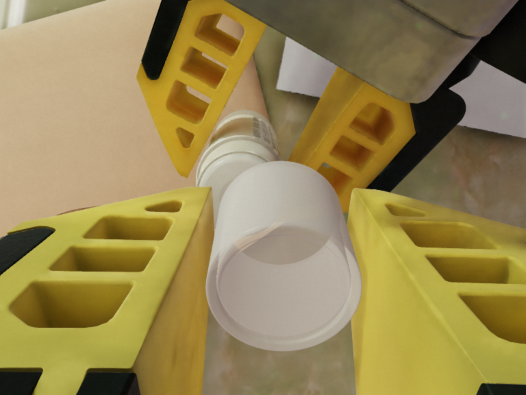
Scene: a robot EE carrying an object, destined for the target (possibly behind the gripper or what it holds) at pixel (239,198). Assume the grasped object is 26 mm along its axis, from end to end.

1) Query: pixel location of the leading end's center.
(279, 216)

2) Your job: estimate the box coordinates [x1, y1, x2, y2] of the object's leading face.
[218, 160, 340, 267]

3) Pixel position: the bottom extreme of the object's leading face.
(279, 268)

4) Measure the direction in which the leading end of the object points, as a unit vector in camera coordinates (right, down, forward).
[0.00, -0.44, 0.90]

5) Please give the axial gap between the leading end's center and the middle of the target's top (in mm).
18.6

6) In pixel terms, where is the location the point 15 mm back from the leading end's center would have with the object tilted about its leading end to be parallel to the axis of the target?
(282, 241)

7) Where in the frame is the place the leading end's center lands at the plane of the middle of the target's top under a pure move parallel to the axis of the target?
(277, 194)

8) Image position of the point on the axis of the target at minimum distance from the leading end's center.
(235, 221)

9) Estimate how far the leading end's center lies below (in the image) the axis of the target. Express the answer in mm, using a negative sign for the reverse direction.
-1.1

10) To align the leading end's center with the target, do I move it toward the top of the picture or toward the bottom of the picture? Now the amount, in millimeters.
1.1 mm down

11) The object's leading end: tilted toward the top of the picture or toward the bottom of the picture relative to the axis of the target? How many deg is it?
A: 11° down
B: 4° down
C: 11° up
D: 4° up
C

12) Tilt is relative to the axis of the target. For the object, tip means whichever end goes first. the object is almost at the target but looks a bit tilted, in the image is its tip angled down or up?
its tip is angled up.

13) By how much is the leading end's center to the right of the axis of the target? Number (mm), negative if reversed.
9.3

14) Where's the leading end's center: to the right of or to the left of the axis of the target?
right
